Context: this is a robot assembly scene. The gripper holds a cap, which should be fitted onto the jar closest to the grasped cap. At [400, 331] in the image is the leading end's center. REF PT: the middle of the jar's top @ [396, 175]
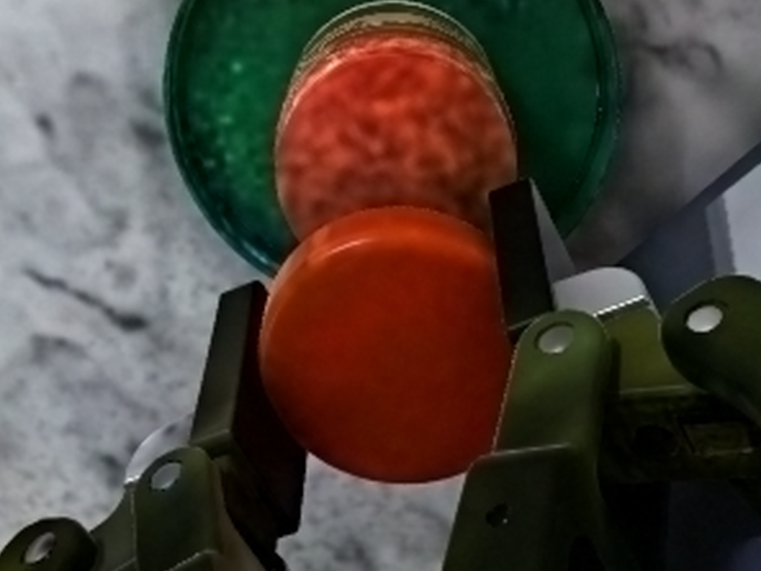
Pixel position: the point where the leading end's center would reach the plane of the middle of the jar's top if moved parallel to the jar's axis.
[402, 298]
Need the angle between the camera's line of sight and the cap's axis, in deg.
31.1°
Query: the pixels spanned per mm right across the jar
6.1
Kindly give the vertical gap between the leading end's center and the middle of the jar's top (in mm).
13.1 mm
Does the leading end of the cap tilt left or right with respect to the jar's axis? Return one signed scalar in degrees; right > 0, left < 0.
0.8
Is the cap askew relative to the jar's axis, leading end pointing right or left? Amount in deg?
right, 0.8°
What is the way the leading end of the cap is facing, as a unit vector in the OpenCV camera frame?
[0.07, -0.33, 0.94]
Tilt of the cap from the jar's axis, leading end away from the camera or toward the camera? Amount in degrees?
toward, 6.5°
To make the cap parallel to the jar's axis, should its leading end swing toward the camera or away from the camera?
away
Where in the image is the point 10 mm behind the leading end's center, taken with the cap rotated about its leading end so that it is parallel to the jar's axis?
[399, 360]
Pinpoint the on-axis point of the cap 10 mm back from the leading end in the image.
[398, 367]
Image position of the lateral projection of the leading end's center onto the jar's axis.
[394, 201]
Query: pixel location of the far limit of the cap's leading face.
[393, 448]
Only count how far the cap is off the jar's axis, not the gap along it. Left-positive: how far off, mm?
-2.2 mm
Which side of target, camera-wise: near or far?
Far.
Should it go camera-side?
Yes.
